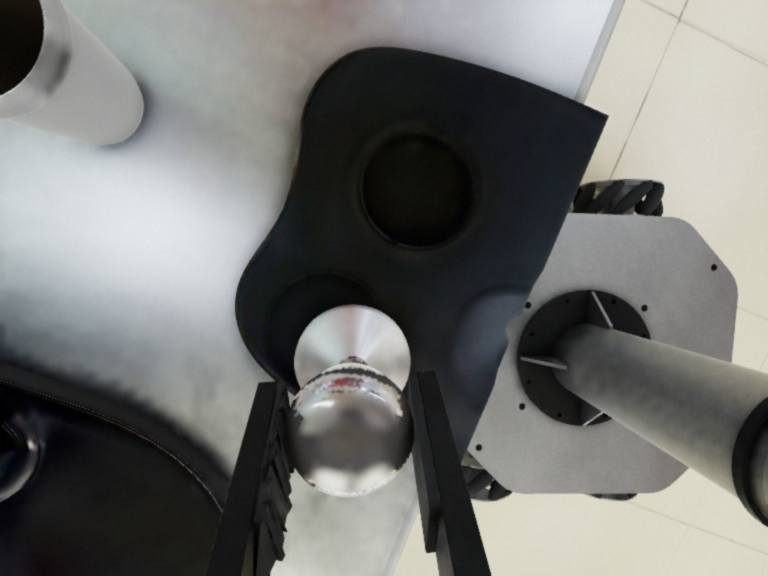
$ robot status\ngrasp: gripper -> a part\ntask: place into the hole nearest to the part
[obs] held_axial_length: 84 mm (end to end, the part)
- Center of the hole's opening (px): (326, 333)
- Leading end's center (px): (353, 360)
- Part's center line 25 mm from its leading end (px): (352, 377)
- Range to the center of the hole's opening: 22.3 cm
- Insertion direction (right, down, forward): [-0.06, -0.08, 1.00]
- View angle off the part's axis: 18.3°

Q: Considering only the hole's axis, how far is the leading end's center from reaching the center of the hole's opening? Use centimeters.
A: Can't tell exactly when looking along the axis: about 0 to 1.8 cm. A look from the side would settle it.
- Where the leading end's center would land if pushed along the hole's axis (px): (353, 354)

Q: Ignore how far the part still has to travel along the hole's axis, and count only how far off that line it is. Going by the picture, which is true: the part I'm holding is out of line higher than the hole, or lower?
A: lower

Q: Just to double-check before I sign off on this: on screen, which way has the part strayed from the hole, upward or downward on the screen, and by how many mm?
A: Downward, 12 mm

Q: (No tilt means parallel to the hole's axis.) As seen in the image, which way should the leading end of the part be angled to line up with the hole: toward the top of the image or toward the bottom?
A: bottom

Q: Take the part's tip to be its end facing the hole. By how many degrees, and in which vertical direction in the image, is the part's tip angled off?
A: 4.0° up

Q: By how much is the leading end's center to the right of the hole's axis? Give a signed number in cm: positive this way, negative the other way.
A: +1.4

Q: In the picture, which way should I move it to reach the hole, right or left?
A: left

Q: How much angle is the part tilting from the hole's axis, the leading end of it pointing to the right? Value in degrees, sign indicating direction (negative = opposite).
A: -0.1
